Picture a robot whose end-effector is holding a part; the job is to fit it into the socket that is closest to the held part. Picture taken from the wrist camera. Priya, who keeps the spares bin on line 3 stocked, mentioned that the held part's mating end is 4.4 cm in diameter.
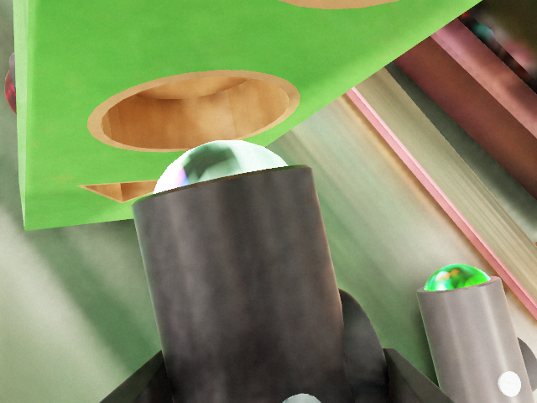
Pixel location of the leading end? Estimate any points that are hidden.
(213, 143)
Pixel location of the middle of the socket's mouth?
(198, 119)
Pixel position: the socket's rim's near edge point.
(189, 79)
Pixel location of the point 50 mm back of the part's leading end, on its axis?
(257, 343)
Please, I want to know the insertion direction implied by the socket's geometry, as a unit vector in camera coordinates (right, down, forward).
[-0.19, -0.97, 0.14]
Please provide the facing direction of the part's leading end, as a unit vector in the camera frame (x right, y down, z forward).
[-0.21, -0.98, 0.01]
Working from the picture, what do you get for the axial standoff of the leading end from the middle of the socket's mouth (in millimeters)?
6.6 mm
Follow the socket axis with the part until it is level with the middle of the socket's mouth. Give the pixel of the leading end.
(209, 117)
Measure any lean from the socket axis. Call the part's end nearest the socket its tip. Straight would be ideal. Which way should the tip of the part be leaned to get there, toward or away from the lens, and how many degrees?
Away from the lens, 7°
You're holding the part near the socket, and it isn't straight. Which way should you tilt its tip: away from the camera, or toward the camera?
away
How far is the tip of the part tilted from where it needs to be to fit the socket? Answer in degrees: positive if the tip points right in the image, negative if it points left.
-2°
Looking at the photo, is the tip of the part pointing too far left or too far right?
It's pointing too far left.
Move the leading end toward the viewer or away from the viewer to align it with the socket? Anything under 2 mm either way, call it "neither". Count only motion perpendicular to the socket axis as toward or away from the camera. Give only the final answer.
neither
